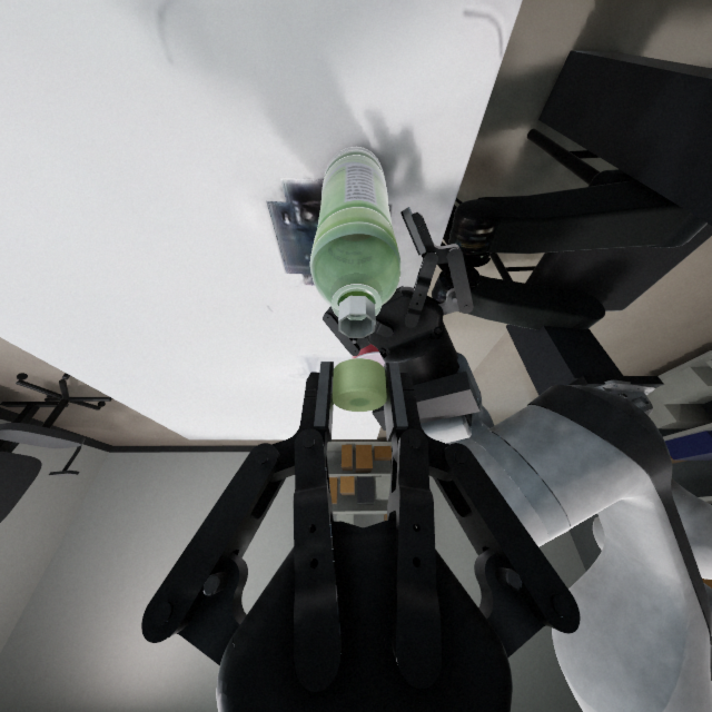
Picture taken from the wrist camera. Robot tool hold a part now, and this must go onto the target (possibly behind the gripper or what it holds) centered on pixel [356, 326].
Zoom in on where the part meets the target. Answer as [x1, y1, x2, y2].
[290, 290, 430, 430]
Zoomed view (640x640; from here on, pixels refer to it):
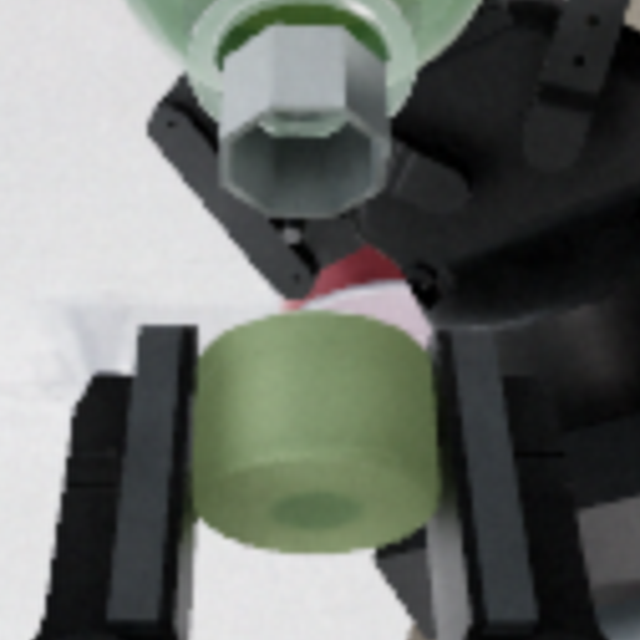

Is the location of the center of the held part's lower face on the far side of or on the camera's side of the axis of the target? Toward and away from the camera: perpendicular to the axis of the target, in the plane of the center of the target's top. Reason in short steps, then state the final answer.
Leading end at (313, 375), target at (304, 165)
Gap along the axis ≈ 28.6 mm
Pushed straight on, it lands at (310, 197)
Its miss has a component of 32.6 px away from the camera
Scale that way ≈ 4.86 px/mm
Offset = 32.6 / 4.86 = 6.7 mm
Answer: far side

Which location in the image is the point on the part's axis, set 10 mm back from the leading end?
(314, 448)

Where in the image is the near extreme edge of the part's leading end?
(312, 309)

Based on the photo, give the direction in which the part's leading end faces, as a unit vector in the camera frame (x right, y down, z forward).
[0.00, -0.82, 0.57]
